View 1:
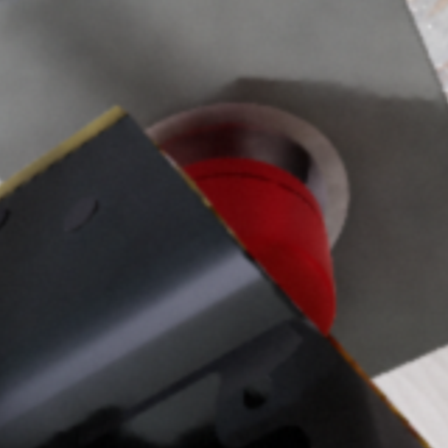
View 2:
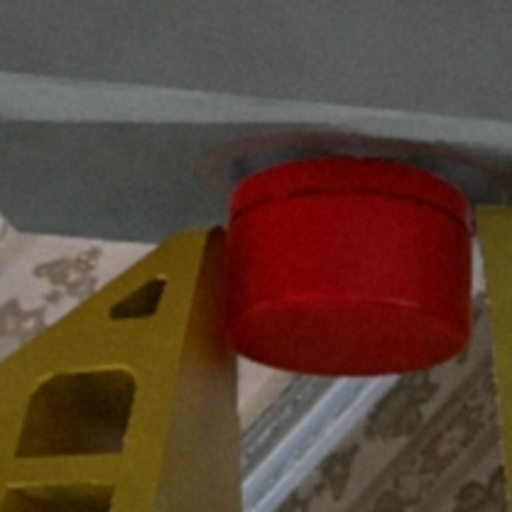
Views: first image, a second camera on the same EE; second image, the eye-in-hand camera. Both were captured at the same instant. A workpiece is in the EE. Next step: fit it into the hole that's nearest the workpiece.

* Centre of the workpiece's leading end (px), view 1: [231, 230]
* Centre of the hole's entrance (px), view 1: [221, 213]
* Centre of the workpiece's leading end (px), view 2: [348, 212]
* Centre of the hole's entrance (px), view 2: [363, 190]
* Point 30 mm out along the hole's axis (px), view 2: [343, 439]
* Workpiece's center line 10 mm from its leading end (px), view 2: [346, 289]
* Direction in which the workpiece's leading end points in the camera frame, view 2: [0.00, -0.91, 0.42]
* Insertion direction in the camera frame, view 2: [0.07, -0.96, 0.26]
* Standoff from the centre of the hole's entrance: 2.8 mm
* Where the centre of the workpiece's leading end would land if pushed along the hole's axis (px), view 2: [350, 190]
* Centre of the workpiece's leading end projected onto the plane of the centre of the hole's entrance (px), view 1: [227, 218]

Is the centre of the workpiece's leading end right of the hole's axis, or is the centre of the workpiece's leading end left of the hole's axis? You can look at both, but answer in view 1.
Right

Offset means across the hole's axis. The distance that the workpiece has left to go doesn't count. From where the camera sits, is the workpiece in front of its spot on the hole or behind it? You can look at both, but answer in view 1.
behind
